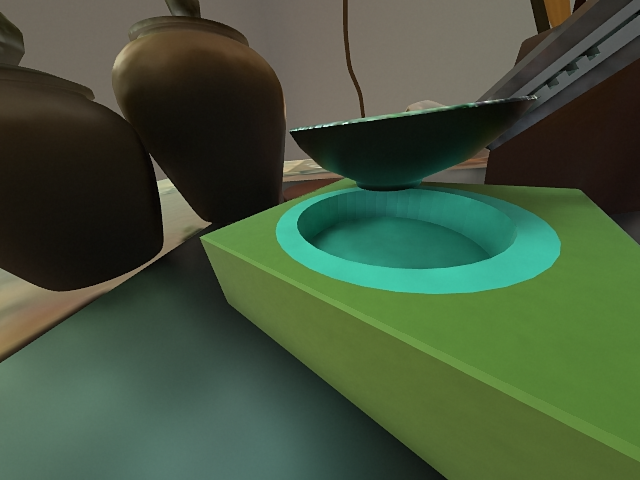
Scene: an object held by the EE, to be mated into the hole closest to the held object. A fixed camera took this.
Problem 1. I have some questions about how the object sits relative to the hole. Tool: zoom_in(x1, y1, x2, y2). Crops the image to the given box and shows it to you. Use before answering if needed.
zoom_in(190, 40, 570, 420)
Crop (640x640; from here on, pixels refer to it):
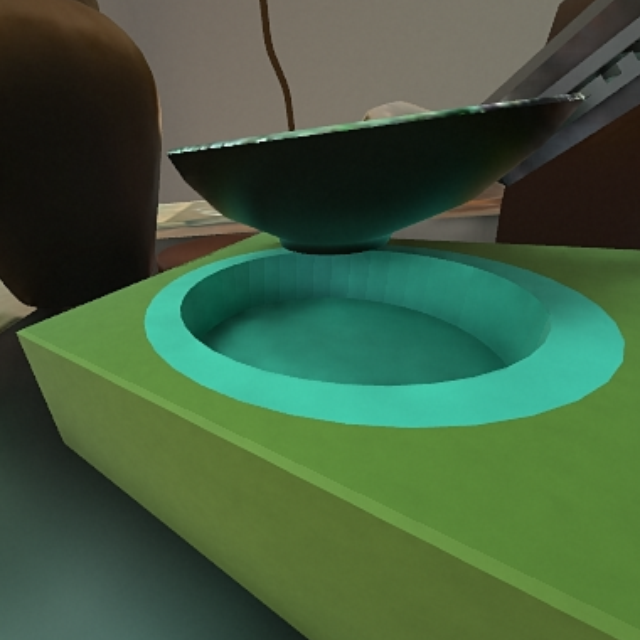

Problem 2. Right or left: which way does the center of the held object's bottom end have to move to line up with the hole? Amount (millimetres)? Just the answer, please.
1.8 mm right

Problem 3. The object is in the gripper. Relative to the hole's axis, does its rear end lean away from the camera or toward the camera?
Toward

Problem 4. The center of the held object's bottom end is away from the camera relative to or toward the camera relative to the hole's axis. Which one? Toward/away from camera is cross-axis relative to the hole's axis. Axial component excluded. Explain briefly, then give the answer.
Lower end at (332,239), hole at (336,290)
Gap along the axis ≈ 5.9 mm
Pushed straight in, it lands at (331,260)
Its miss has a component of 29.6 px away from the camera
Scale that way ≈ 1.21 px/mm
Offset = 29.6 / 1.21 = 24.5 mm
Answer: Away

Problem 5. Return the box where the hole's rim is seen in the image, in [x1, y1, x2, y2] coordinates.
[180, 250, 551, 384]

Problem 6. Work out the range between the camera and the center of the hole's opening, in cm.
8.2 cm

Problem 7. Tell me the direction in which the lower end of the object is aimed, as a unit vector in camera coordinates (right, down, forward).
[0.12, 0.86, 0.50]

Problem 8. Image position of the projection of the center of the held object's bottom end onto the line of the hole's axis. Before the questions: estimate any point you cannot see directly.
(338,265)
